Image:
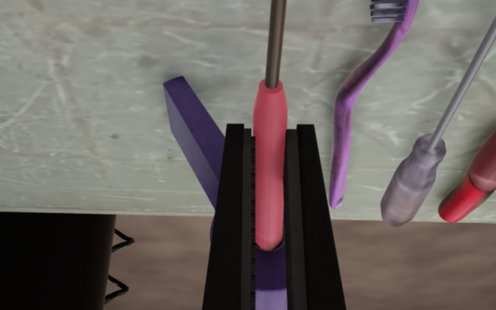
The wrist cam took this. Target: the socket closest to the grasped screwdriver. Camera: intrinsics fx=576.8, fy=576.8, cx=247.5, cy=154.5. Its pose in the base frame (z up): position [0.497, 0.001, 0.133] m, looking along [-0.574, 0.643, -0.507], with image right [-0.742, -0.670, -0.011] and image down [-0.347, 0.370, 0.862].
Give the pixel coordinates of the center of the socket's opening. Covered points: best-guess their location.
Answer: x=268, y=233
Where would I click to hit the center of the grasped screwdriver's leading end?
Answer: x=267, y=241
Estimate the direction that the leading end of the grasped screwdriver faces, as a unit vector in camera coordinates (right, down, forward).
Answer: [-0.01, 0.65, 0.76]
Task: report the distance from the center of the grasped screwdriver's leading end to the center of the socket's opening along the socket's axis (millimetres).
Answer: 2 mm
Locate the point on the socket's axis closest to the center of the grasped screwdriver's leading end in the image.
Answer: x=268, y=231
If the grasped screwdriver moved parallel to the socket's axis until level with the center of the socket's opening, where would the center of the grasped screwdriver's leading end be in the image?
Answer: x=267, y=244
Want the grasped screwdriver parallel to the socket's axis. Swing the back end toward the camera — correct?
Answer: yes
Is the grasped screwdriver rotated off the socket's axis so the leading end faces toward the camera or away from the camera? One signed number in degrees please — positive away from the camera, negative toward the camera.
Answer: -10
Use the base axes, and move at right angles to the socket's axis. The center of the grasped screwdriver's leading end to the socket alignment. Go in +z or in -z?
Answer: -z
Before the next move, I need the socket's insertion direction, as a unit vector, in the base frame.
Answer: [-0.66, 0.76, 0.00]
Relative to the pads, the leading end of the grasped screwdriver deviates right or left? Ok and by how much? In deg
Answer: left, 1°
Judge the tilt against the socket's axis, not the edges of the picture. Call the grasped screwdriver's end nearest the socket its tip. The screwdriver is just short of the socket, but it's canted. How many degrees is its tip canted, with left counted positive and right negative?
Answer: -2°
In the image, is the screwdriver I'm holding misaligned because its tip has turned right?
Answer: Yes
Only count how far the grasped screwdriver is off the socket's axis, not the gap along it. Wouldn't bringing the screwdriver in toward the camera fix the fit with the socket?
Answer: No
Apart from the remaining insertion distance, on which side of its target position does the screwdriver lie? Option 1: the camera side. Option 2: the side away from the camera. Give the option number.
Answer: 1
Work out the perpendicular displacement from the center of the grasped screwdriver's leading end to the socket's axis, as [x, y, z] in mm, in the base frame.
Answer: [-0.4, -0.3, -3.8]
